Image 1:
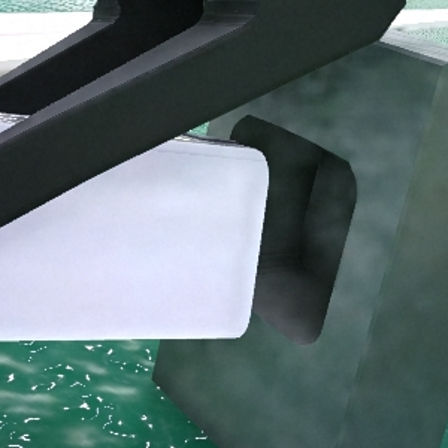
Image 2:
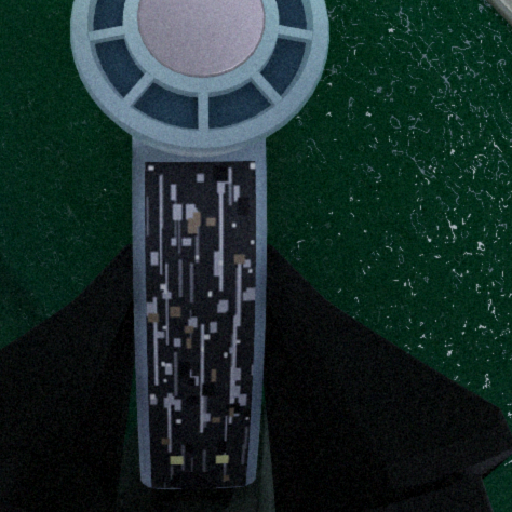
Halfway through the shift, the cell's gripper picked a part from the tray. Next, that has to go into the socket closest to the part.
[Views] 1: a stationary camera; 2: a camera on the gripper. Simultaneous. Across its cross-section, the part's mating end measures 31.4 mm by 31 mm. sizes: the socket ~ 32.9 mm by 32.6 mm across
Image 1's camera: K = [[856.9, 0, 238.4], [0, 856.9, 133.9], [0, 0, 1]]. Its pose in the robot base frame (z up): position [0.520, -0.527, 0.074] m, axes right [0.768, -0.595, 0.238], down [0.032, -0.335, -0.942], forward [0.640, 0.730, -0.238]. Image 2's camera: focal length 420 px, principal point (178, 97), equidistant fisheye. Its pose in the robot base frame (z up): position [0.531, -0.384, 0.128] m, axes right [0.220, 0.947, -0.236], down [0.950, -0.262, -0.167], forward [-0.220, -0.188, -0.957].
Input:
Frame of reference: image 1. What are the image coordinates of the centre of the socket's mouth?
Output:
(273, 224)
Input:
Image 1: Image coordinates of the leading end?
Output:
(217, 228)
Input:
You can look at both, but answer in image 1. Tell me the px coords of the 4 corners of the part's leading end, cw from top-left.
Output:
(192, 130), (274, 150), (247, 346), (170, 293)
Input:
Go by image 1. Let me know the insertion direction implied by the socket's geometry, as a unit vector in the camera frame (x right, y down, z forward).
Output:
[0.77, 0.03, 0.64]
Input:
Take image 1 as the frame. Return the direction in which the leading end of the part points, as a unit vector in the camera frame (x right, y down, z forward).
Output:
[0.88, 0.10, 0.46]
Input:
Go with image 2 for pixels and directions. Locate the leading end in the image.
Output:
(197, 458)
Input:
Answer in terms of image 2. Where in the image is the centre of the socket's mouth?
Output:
(180, 480)
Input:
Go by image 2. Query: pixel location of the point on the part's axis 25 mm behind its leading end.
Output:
(198, 392)
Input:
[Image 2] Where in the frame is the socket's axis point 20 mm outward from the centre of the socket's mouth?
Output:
(164, 432)
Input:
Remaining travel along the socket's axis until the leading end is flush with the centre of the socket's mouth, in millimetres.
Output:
6.9 mm
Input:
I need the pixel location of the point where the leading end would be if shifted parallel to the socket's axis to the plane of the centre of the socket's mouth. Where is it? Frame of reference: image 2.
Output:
(202, 474)
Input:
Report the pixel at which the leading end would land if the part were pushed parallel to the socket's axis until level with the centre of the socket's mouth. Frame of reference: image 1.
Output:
(247, 227)
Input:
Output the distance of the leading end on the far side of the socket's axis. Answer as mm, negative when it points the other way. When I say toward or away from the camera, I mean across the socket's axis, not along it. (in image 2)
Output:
0.7
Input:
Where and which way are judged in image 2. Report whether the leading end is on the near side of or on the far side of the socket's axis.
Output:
far side
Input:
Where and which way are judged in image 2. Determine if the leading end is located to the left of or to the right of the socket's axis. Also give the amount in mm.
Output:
6.7 mm right
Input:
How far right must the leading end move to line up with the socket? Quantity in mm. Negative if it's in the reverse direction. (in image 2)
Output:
-6.7
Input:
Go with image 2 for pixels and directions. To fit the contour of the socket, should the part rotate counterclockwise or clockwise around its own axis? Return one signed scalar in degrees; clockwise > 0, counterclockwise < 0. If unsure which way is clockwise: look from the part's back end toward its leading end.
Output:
11
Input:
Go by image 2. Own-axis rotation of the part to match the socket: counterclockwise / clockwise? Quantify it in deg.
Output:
11° clockwise
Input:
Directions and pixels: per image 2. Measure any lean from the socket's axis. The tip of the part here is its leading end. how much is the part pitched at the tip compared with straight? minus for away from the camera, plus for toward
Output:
-4°
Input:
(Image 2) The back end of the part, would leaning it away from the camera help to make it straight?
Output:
Yes
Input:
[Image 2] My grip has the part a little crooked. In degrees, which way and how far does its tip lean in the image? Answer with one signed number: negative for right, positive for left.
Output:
12°
